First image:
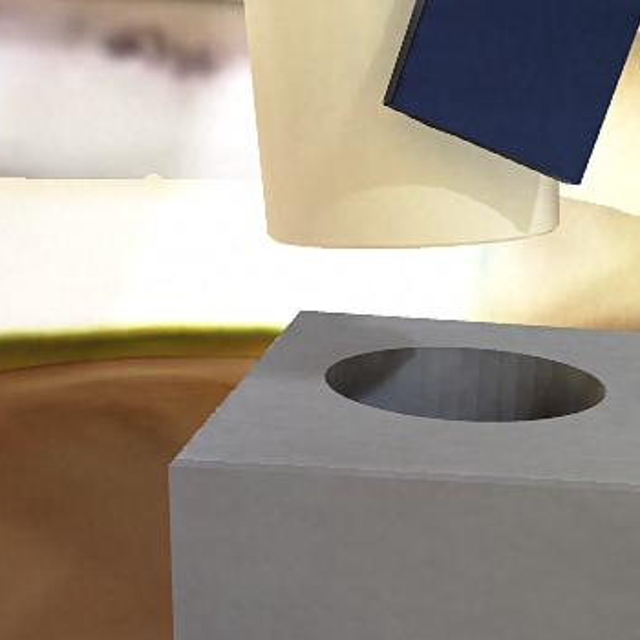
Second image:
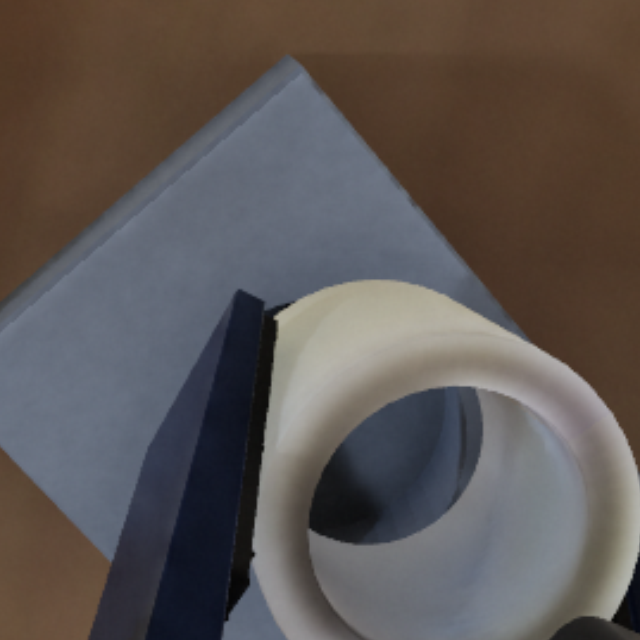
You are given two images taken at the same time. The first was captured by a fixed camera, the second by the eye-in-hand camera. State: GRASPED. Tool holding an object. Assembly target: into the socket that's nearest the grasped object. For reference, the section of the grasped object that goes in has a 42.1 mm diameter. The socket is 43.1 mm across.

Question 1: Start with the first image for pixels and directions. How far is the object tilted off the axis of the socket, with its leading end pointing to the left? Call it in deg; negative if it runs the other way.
-6

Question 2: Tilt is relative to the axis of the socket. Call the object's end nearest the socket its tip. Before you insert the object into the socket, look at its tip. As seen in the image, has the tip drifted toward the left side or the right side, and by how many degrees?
The right side, 6 degrees

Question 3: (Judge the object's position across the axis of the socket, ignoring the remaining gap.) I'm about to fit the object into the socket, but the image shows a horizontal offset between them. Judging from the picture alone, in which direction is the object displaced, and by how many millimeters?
Left, 8.7 mm.

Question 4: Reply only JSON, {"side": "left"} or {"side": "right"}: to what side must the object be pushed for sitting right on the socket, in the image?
{"side": "right"}

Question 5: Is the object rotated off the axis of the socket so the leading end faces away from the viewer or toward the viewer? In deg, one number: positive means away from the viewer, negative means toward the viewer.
-2

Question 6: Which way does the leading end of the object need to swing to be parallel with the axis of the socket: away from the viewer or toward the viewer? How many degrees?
away, 2 degrees

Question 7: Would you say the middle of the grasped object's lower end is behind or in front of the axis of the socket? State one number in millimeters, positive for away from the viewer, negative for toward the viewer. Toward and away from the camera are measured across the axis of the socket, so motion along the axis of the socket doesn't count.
-1.6
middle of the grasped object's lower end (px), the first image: (415,232)
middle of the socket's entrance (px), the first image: (467,380)
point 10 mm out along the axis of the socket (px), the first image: (470,316)
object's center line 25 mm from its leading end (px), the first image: (404,51)
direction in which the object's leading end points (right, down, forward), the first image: [0.02, 0.96, 0.29]
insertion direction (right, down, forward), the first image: [-0.08, 0.95, 0.30]
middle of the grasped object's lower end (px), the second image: (372,434)
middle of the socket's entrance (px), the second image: (322,442)
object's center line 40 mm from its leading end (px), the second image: (438,510)
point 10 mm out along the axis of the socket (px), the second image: (326,460)
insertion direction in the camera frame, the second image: [-0.08, -0.25, 0.96]
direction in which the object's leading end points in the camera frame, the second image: [-0.17, -0.20, 0.96]
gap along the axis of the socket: 22.4 mm
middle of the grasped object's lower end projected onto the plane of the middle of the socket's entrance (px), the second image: (358,395)
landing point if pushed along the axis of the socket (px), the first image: (410,380)

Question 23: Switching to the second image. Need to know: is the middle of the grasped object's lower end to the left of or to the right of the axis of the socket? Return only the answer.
right

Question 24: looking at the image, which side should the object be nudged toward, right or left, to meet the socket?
left
